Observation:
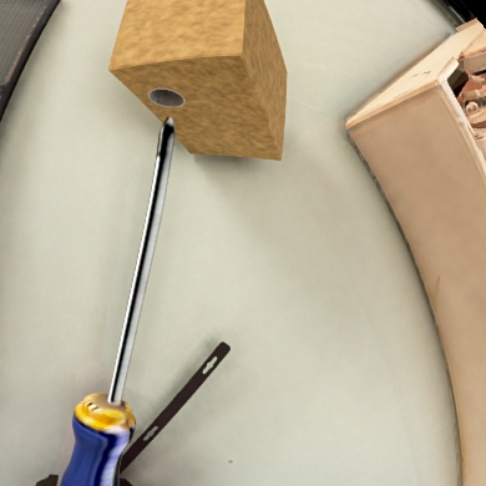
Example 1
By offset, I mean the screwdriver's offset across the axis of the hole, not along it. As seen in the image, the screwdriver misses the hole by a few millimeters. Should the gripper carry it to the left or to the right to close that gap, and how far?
To the left, 2.1 mm
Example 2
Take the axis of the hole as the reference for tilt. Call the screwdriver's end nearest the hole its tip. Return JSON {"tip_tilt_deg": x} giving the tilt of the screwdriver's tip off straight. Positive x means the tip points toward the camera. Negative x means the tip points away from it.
{"tip_tilt_deg": 8}
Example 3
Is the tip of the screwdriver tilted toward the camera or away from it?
toward
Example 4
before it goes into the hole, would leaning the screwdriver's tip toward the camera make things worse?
yes
